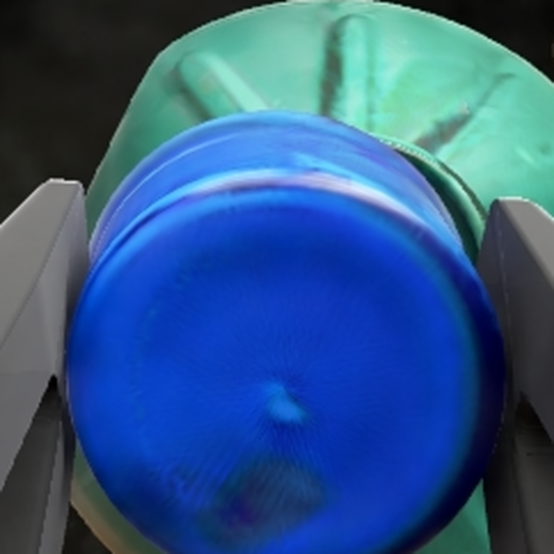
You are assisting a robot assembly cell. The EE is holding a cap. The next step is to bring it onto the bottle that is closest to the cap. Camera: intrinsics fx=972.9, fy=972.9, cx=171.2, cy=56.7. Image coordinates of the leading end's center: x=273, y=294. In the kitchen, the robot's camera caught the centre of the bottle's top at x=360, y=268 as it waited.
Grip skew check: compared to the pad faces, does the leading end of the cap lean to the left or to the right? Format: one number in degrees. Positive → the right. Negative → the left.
0
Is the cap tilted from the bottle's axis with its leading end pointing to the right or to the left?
Left
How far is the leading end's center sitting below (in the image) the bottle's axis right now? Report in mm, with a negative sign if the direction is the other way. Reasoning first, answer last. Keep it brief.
Leading end at x=273, y=294, bottle at x=360, y=268
Gap along the axis ≈ 9.1 mm
Pushed straight on, it lands at x=274, y=300
Its miss has a component of 30.9 px toward the bottom of the picture
Scale that way ≈ 10.14 px/mm
Offset = 30.9 / 10.14 = 3.0 mm
=> 3.0
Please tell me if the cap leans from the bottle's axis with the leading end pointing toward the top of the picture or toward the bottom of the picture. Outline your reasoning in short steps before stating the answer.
Leading end at x=273, y=294
20 mm back along its center line: x=284, y=389
If it were straight, that would be at x=269, y=277
The difference has a component of 111.7 px toward the bottom of the picture
At about 14.38 px/mm, that's 111.7 / 14.38 = 7.8 mm
Its top leans asin(7.8 / 20) = 23° that way, so its leading end points toward the top of the picture
=> Up
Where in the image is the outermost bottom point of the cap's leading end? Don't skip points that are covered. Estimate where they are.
x=276, y=473
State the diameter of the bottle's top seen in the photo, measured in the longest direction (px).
281 px
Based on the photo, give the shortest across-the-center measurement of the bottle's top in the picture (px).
265 px
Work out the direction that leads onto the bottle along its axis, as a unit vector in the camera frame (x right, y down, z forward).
[0.11, 0.29, 0.95]
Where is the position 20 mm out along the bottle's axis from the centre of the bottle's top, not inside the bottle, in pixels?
x=378, y=247
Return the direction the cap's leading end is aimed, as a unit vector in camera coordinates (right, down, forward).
[0.06, -0.10, 0.99]
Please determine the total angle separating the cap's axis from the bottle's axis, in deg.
23 degrees
